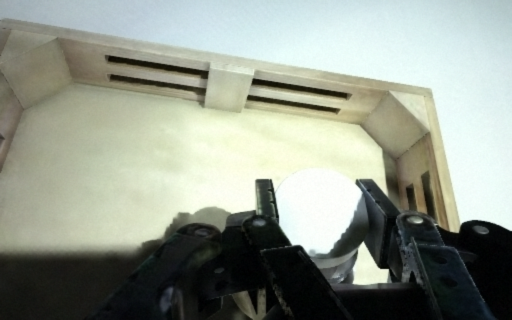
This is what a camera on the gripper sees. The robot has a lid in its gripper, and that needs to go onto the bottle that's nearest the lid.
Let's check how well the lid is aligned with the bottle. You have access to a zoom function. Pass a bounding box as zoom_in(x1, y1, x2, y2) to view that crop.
zoom_in(250, 100, 440, 290)
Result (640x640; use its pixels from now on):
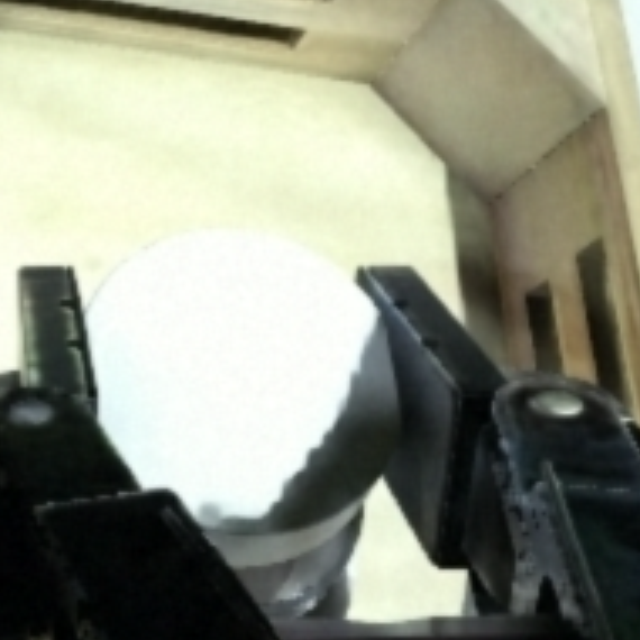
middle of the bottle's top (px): [240, 478]
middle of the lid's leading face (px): [223, 407]
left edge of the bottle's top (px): [109, 471]
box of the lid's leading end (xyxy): [65, 266, 384, 566]
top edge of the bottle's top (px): [230, 350]
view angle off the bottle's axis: 25°
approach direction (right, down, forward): [-0.20, 0.44, 0.88]
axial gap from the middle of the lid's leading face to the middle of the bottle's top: 8 mm
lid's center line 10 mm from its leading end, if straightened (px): [252, 382]
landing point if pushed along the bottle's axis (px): [202, 426]
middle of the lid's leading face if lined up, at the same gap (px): [264, 461]
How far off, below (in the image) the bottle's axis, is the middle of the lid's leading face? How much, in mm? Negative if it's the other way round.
-7
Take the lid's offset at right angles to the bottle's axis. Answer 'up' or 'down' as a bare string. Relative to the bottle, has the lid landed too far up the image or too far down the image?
up
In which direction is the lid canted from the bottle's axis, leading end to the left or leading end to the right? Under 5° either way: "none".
right
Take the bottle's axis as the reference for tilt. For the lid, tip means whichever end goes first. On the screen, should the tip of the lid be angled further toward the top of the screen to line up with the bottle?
Yes
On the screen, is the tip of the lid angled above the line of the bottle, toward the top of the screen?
No
